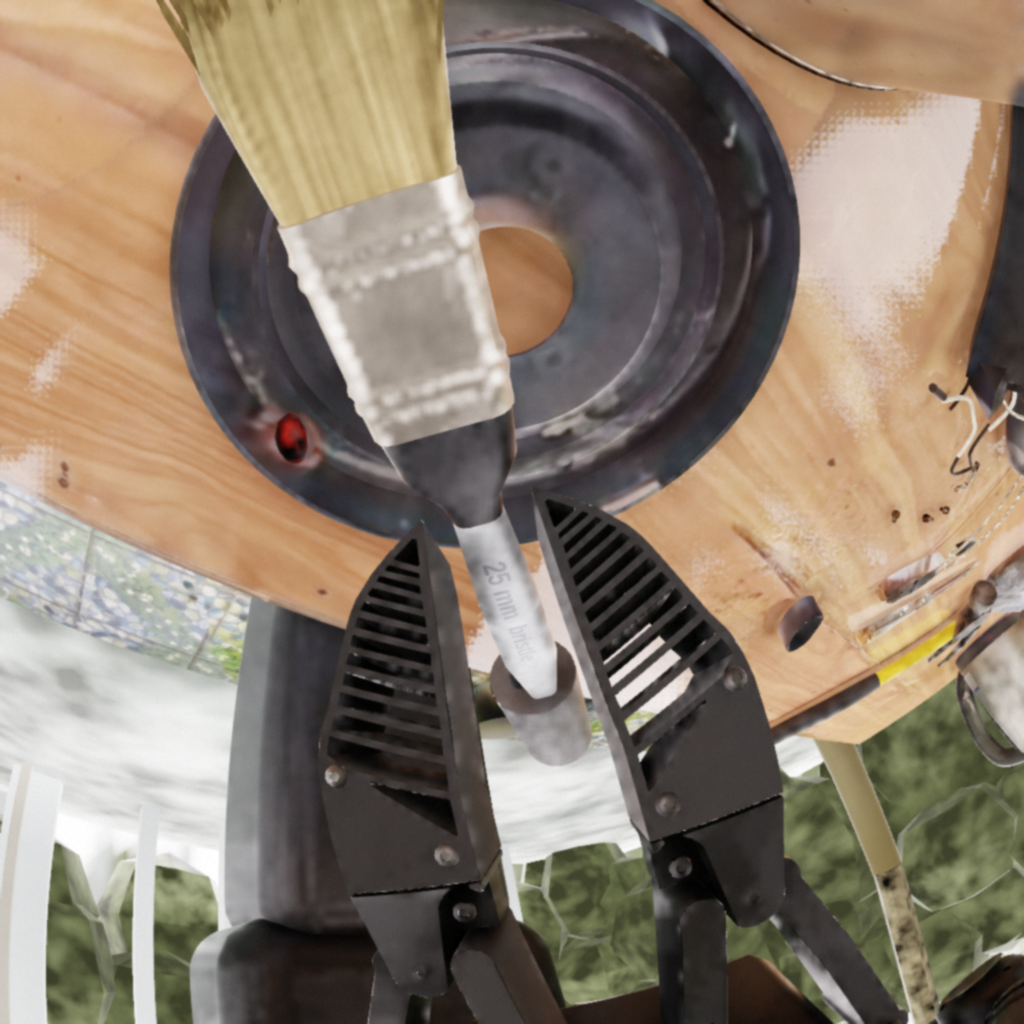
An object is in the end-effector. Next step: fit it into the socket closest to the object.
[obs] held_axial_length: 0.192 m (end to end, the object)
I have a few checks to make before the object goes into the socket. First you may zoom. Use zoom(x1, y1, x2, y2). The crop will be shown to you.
zoom(470, 570, 650, 750)
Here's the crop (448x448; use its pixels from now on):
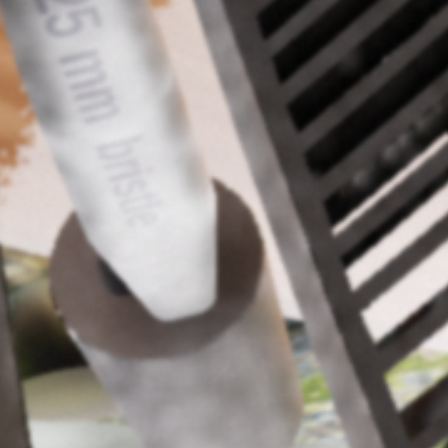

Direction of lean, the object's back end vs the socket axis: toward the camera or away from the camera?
Toward

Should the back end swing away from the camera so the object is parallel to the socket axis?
Yes

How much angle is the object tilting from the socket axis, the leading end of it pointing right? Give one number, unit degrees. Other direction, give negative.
-1

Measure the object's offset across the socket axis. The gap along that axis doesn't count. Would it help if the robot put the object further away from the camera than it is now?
Yes

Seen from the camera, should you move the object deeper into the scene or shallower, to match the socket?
Deeper
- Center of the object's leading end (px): [181, 295]
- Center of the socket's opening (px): [154, 260]
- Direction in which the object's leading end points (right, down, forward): [0.17, 0.62, 0.76]
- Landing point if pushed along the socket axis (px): [185, 305]
